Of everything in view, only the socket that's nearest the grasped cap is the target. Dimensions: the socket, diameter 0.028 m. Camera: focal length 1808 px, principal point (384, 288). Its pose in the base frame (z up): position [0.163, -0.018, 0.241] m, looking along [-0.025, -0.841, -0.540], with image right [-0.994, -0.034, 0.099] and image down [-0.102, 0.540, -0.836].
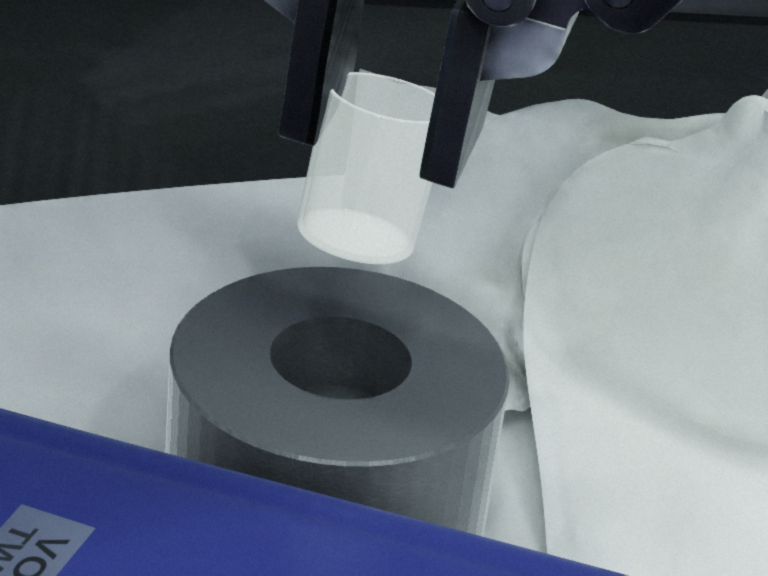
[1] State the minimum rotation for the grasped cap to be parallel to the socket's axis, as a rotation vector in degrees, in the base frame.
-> [-8, 7, 0]

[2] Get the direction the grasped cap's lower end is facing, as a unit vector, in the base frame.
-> [0.13, 0.14, -0.98]

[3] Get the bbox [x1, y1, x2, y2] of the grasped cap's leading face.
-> [295, 212, 412, 266]

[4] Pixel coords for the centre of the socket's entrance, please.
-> (341, 356)

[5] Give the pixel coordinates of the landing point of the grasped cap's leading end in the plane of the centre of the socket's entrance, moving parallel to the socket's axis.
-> (342, 356)

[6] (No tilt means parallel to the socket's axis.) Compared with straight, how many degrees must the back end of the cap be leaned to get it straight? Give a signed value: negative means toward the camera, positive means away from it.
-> -8°

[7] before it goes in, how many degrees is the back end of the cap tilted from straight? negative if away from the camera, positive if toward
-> -8°

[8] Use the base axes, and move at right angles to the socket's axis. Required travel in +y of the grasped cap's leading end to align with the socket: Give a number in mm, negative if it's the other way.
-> 0

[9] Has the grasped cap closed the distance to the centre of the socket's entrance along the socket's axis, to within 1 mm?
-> No

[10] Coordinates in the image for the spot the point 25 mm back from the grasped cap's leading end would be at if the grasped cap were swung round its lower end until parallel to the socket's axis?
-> (367, 121)

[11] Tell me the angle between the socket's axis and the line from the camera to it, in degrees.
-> 55 deg

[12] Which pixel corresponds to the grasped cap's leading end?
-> (354, 238)

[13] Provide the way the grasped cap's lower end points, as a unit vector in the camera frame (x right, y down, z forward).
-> [-0.23, 0.88, 0.41]
